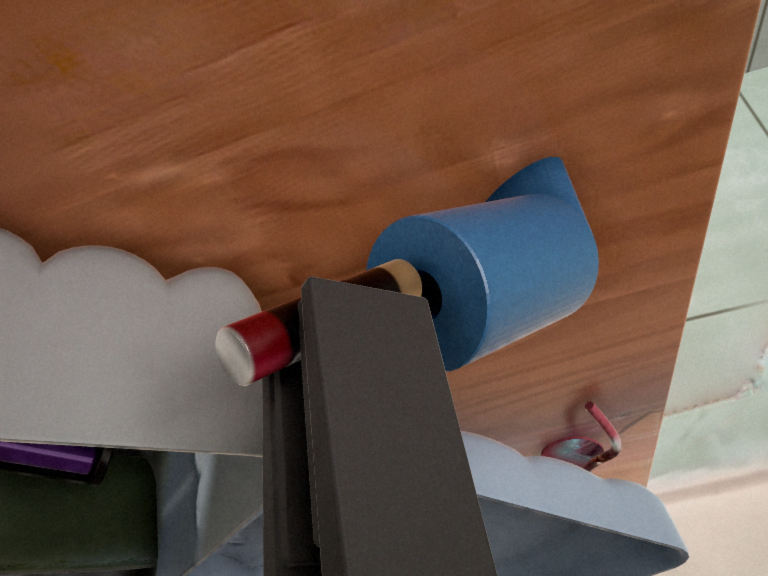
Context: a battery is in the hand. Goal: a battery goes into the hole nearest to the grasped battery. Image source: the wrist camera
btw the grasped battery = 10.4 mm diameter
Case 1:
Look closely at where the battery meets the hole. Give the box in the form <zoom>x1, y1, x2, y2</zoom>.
<zoom>350, 190, 510, 350</zoom>
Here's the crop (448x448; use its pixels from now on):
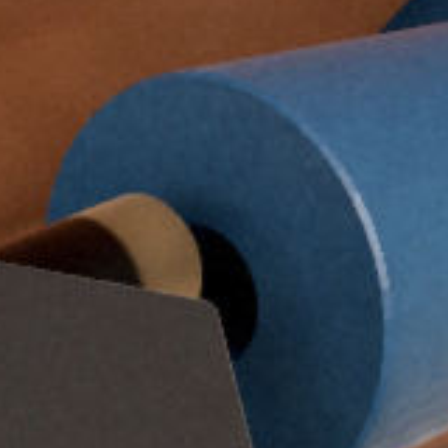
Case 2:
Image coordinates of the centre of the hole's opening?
(199, 296)
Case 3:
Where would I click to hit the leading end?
(164, 253)
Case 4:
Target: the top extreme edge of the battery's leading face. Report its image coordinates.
(141, 193)
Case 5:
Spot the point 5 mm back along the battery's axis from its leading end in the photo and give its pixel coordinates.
(120, 272)
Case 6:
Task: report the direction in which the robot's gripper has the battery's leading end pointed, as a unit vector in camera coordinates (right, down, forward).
[0.67, -0.29, 0.68]
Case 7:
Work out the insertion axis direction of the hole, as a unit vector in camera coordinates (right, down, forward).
[0.69, -0.20, 0.70]
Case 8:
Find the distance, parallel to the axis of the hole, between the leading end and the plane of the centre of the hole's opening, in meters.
0.0030 m
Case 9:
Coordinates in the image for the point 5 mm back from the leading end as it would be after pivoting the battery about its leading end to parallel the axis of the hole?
(119, 266)
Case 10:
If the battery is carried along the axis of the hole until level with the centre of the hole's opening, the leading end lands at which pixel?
(190, 245)
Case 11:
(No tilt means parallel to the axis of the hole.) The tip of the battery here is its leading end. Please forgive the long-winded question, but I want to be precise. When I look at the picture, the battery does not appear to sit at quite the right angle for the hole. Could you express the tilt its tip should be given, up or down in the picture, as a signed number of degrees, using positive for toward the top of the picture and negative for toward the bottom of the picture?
-5°
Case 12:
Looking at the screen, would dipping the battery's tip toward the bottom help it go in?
Yes
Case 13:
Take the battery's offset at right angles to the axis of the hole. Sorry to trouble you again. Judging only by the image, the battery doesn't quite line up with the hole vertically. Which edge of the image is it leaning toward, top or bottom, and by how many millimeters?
Top, 3.9 mm
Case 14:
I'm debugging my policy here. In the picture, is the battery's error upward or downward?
Upward
